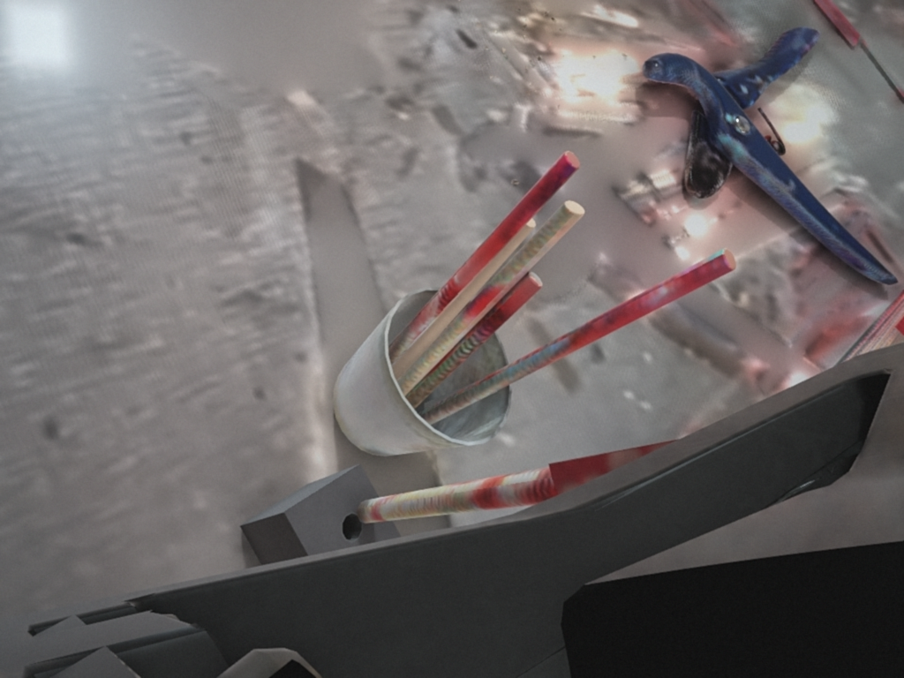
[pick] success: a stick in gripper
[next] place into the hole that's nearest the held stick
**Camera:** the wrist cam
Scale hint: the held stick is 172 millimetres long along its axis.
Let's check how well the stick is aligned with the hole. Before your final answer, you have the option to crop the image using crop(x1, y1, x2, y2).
crop(310, 460, 410, 560)
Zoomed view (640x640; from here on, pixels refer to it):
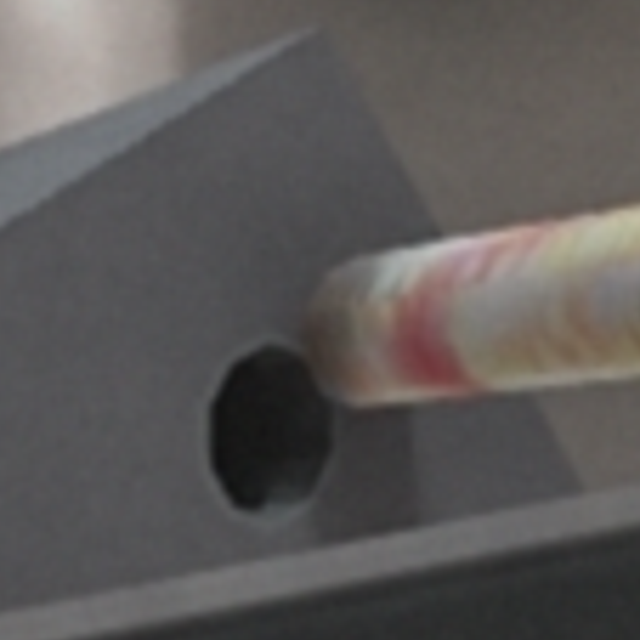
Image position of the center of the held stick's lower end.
(350, 332)
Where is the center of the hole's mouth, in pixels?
(270, 431)
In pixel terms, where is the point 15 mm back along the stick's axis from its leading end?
(494, 311)
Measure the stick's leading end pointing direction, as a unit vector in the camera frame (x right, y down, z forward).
[-0.46, 0.26, 0.85]
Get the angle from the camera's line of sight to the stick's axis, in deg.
20.5
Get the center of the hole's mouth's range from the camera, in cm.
18.7 cm
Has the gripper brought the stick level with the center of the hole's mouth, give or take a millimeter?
yes
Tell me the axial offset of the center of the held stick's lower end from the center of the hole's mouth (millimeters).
1
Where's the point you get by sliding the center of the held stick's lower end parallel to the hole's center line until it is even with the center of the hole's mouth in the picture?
(344, 333)
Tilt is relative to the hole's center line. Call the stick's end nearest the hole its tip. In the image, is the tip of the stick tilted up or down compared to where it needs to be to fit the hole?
up
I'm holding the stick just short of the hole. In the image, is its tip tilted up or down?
Up
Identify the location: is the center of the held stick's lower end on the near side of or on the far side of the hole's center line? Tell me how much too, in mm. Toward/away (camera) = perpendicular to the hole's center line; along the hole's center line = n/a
4 mm to the far side
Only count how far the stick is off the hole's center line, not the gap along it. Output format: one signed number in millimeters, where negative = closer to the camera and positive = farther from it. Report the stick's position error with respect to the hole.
4
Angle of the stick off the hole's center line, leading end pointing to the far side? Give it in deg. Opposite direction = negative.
2.5
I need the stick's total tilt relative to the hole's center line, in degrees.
3.1
